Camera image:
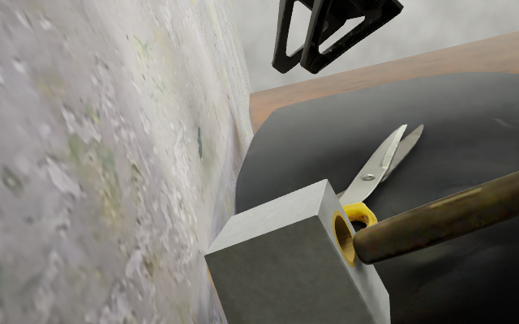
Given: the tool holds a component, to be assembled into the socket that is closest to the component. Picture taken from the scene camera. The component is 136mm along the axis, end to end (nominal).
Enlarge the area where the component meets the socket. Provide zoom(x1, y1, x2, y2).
zoom(269, 74, 519, 324)
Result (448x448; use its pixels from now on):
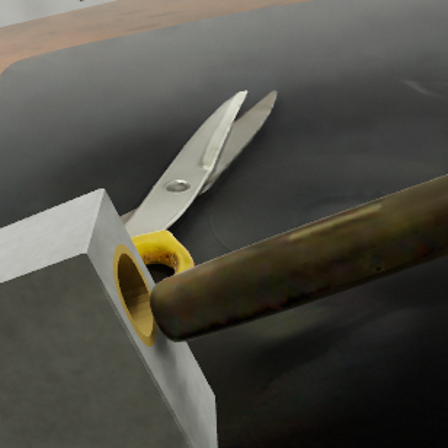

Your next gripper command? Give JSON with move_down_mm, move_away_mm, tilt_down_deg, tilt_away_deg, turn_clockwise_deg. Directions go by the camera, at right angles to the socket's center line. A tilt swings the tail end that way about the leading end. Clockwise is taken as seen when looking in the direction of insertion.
{"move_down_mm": -5.1, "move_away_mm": -3.0, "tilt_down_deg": 2, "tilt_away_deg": 3, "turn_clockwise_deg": 0}
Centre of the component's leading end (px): (158, 315)
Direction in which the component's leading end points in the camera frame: [-0.80, 0.42, 0.43]
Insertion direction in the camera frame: [-0.83, 0.38, 0.40]
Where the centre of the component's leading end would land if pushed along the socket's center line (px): (149, 318)
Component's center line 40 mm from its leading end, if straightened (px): (385, 245)
